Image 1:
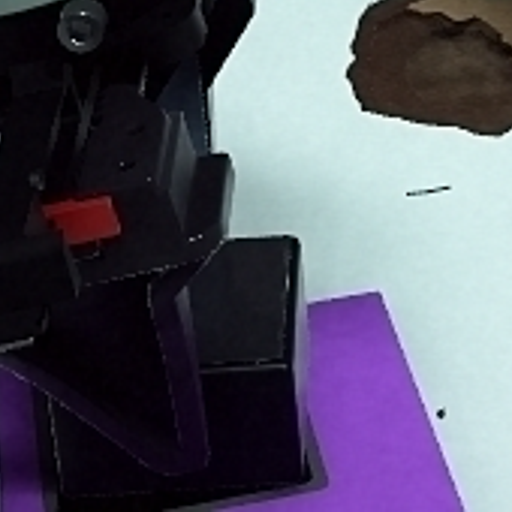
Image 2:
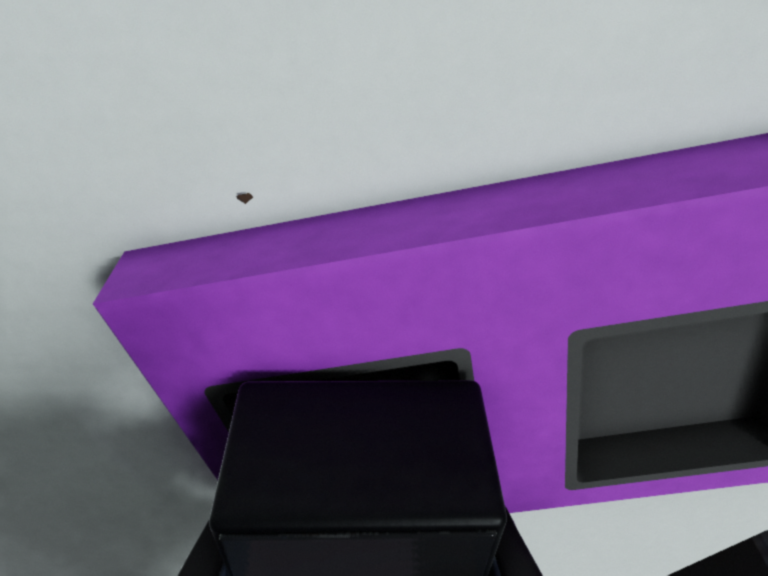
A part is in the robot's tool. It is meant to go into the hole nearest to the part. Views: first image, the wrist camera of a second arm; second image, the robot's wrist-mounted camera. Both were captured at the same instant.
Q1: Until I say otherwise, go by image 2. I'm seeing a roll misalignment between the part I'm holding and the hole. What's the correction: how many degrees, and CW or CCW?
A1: 12° CCW
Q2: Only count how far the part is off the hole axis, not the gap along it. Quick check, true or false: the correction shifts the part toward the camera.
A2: False
